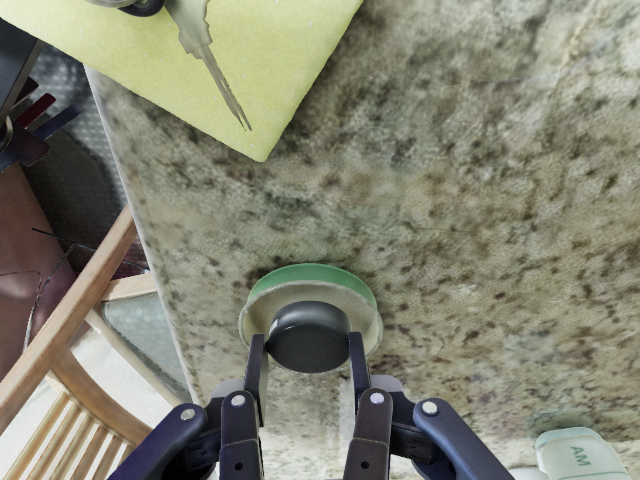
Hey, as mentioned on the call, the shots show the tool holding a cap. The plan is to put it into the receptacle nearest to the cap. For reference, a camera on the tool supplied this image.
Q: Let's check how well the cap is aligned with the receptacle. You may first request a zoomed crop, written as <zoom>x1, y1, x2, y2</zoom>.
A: <zoom>190, 200, 440, 450</zoom>
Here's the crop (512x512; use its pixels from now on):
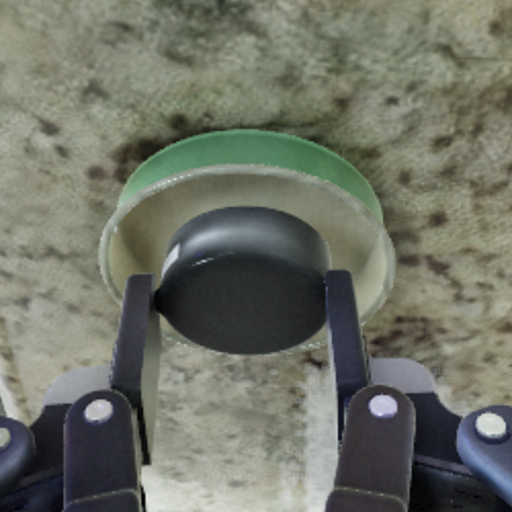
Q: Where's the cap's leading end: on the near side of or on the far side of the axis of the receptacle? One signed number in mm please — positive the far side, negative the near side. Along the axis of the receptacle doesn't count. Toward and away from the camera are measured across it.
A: -8
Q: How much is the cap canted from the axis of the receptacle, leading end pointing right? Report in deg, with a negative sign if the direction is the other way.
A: -1
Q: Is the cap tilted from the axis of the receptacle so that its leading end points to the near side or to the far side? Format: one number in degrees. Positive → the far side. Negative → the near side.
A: 0
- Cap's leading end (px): (247, 260)
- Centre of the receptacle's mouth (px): (247, 273)
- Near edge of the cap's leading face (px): (251, 204)
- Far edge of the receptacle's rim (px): (242, 353)
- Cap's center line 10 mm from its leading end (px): (246, 295)
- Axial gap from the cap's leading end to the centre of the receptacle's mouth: 2 mm
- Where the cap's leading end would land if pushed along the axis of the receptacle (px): (248, 253)
